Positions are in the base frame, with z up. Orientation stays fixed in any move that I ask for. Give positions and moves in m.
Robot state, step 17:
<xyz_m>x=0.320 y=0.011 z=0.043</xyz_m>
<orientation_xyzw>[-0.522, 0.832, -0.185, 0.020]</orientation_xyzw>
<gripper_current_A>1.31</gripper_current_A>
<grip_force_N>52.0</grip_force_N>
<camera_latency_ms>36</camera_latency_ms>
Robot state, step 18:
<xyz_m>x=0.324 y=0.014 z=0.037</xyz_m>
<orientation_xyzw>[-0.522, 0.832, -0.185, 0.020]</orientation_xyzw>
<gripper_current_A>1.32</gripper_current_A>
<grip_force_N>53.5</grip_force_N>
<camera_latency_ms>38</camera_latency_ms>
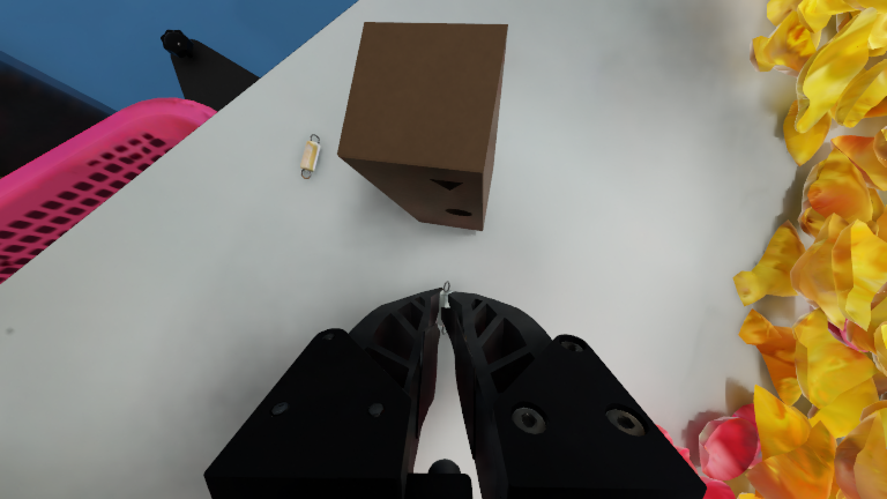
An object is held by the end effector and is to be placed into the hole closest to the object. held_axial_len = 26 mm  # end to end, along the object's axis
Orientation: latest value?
[-0.522, 0.832, -0.185, 0.020]

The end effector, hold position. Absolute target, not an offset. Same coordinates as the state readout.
x=0.324 y=0.014 z=0.037
